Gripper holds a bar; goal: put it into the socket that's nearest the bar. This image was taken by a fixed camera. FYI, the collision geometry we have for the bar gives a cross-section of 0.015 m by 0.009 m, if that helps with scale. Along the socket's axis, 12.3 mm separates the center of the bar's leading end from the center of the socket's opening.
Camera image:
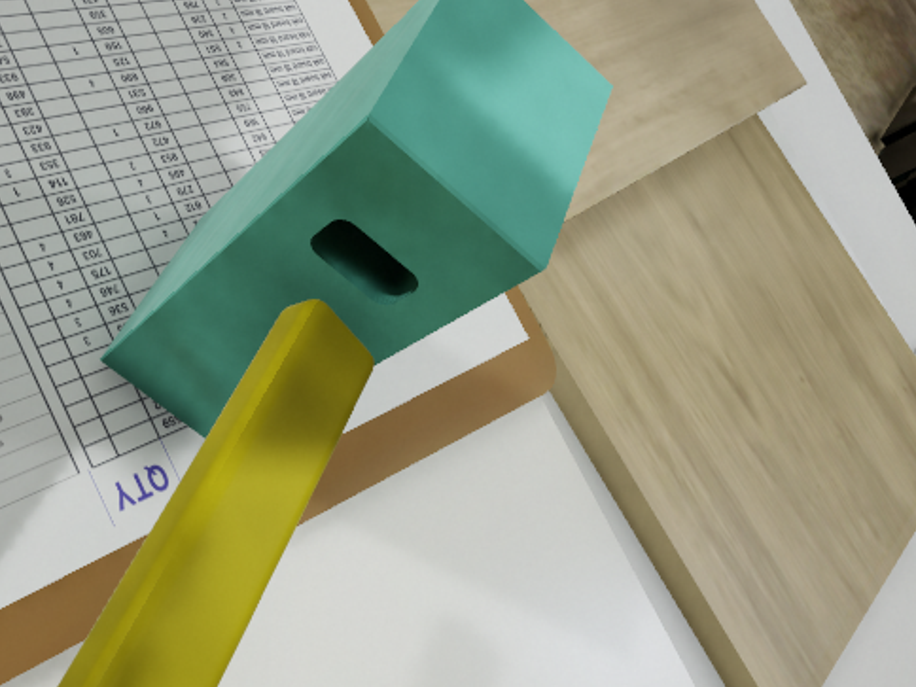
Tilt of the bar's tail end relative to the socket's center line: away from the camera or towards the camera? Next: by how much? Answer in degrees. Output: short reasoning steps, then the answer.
Leading end at (332, 330)
50 mm back along its center line: (164, 641)
If it were straight, that would be at (166, 643)
The difference has a component of 1.3 px towards the camera
At about 2.66 px/mm, that's 1.3 / 2.66 = 0.5 mm
Its tail end leans asin(0.5 / 50) = 1° that way, so its leading end points away from the camera
Answer: 1° towards
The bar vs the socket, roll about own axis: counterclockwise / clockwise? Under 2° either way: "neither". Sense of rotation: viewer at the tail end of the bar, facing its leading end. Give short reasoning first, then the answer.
Across its leading end, its midline runs from (301, 296) to (362, 364)
Matched to the socket, that would run from (295, 300) to (370, 361)
So it's rolled about 13° clockwise
Answer: Clockwise
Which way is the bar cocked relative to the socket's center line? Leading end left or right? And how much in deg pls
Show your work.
Leading end at (332, 330)
50 mm back along its center line: (164, 641)
If it were straight, that would be at (166, 643)
The difference has a component of 2.9 px left
At about 8.75 px/mm, that's 2.9 / 8.75 = 0.3 mm
Its tail end leans asin(0.3 / 50) = 0° that way
Answer: 0°
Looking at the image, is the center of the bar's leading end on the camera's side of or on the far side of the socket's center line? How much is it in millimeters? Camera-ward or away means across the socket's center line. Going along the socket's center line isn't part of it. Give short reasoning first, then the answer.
Leading end at (332, 330), socket at (363, 263)
Gap along the axis ≈ 12.3 mm
Pushed straight in, it lands at (363, 273)
Its miss has a component of 8.7 px away from the camera
Scale that way ≈ 4.21 px/mm
Offset = 8.7 / 4.21 = 2.1 mm
Answer: 2.1 mm to the far side
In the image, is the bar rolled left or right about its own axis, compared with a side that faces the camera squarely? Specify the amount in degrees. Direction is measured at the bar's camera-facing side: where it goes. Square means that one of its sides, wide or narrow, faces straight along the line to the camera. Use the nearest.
31° right
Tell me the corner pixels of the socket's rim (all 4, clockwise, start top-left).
(303, 243), (341, 213), (425, 284), (384, 310)
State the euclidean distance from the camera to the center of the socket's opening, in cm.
15.0 cm
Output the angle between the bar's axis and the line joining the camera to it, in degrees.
54
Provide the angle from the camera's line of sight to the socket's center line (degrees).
50
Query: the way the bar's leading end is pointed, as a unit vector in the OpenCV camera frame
[0.39, -0.68, 0.62]
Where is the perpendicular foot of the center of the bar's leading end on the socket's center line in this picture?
(333, 321)
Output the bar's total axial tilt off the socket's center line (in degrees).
1
